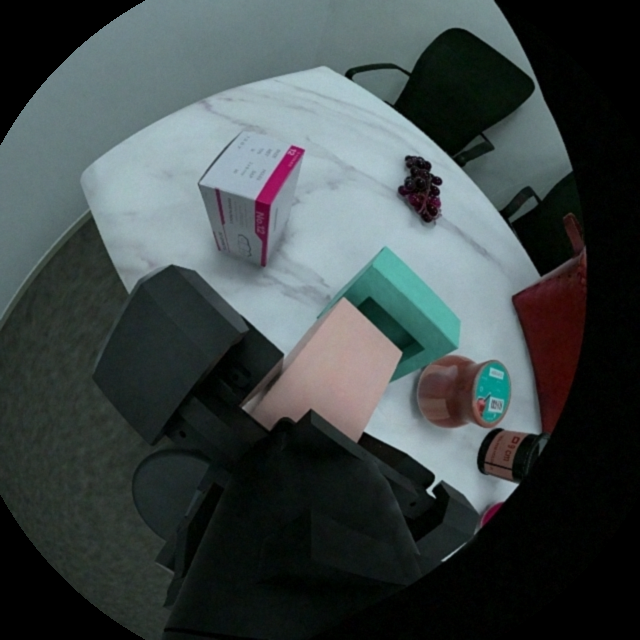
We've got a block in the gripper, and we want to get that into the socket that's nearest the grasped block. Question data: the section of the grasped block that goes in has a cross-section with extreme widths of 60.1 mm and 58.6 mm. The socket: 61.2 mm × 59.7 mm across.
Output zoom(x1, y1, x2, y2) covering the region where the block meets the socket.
zoom(250, 240, 460, 450)
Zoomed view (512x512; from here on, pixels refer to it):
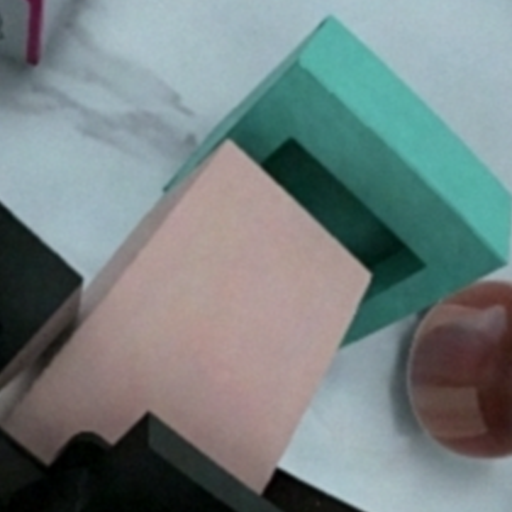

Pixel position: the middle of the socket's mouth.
(304, 245)

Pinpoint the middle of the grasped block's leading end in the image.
(251, 241)

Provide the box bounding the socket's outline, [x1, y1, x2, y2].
[191, 135, 429, 329]

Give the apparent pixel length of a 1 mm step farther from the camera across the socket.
2.1

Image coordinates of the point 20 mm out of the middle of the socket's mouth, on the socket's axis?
(283, 286)

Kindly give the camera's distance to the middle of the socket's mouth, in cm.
20.6 cm

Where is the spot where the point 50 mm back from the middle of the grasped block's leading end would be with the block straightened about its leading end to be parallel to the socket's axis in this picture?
(181, 358)

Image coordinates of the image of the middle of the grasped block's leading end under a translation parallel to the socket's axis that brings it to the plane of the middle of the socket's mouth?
(263, 220)

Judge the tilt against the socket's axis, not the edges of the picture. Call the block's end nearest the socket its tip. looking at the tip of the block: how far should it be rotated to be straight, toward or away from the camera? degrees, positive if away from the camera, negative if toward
+7°

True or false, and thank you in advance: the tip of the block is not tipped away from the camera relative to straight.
True

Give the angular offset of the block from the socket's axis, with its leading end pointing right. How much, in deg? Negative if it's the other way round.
2

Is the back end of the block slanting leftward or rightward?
It slants leftward.

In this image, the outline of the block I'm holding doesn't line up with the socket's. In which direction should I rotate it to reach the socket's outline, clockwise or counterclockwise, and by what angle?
Counterclockwise, 2°.

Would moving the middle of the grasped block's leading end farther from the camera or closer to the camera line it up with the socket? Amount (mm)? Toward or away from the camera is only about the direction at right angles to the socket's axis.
farther, 1.6 mm
